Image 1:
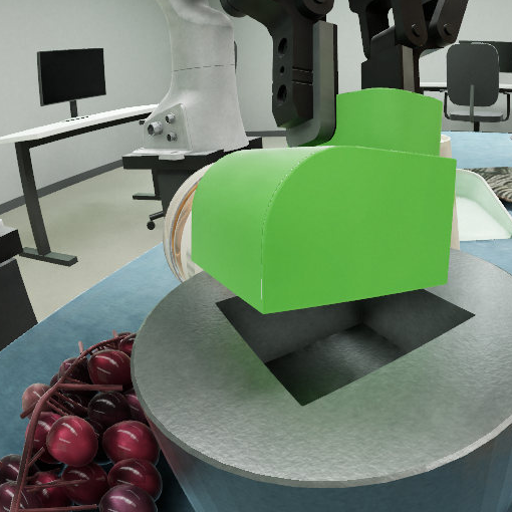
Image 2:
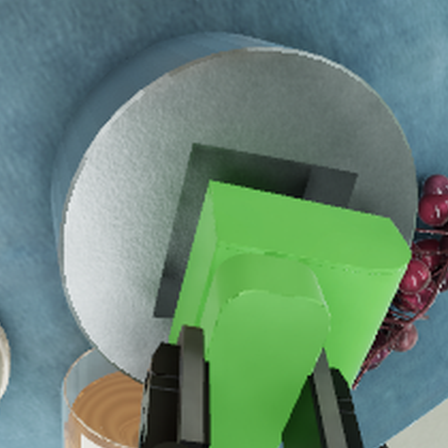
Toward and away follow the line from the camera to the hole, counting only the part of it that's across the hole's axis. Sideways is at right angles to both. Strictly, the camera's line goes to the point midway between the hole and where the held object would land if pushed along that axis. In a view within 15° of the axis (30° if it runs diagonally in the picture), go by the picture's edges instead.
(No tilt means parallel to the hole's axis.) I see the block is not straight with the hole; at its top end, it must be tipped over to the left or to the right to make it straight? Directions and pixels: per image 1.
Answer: It must be tipped to the left.
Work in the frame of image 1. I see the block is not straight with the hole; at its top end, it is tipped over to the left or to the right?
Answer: It is tipped to the right.
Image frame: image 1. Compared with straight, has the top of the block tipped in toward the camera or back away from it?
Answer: It has tipped 12.7 degrees back away from the camera.
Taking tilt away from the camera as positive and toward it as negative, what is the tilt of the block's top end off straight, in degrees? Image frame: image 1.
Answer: +12.7°
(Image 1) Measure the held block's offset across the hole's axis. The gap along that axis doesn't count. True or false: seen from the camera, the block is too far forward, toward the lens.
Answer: False
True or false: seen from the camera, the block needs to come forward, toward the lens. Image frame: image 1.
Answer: True
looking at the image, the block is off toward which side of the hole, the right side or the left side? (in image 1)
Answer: the left side
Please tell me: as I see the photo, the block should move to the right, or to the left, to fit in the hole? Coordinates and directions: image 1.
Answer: To the right
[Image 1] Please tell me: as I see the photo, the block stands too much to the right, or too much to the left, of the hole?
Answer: Too much to the left
